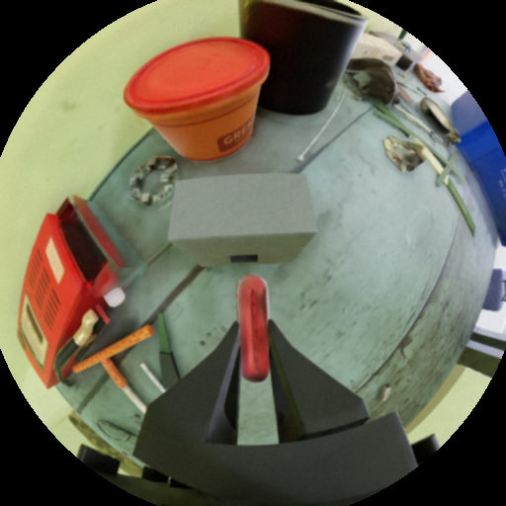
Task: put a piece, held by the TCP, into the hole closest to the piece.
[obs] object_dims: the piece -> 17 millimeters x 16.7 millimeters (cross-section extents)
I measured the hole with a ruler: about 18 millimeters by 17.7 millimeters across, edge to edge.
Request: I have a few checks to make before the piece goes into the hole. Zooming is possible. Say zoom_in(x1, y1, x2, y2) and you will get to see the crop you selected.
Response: zoom_in(160, 210, 350, 400)
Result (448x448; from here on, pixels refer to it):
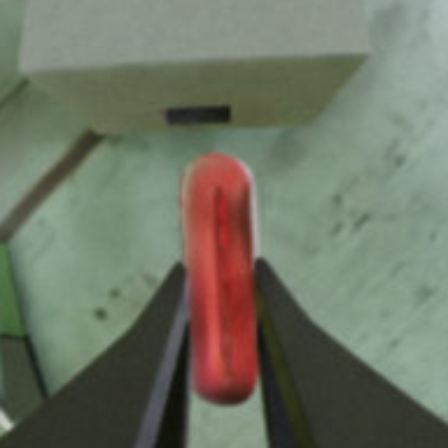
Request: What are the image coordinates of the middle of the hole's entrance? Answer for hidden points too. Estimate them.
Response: (197, 116)
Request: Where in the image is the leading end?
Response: (218, 155)
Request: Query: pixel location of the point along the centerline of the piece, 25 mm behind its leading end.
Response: (221, 252)
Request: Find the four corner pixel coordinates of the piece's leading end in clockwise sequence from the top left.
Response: (191, 154), (232, 152), (241, 156), (205, 158)
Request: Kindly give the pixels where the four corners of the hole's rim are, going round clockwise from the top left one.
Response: (157, 108), (234, 105), (231, 122), (166, 125)
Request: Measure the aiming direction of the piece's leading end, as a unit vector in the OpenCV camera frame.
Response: [-0.04, -0.98, 0.19]
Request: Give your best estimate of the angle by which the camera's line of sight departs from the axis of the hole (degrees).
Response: 76
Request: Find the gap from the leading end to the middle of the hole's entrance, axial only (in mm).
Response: 10
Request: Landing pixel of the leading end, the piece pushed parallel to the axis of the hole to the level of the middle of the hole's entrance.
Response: (216, 117)
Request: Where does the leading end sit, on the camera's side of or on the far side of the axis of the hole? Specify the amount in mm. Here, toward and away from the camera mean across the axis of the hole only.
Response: Hard to tell from this view: somewhere between 4 mm to the camera's side and 7 mm to the far side. A closer look or another angle would help.
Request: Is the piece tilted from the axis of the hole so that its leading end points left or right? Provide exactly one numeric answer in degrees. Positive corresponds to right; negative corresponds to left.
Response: 0
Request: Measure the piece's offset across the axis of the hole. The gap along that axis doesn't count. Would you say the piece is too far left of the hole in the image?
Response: No
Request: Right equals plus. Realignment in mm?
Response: -5 mm
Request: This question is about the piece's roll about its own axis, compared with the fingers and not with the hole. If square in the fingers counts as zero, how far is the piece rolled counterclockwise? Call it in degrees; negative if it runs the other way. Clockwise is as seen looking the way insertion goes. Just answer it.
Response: +9
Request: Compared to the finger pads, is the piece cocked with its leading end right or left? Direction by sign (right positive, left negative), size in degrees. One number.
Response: 0
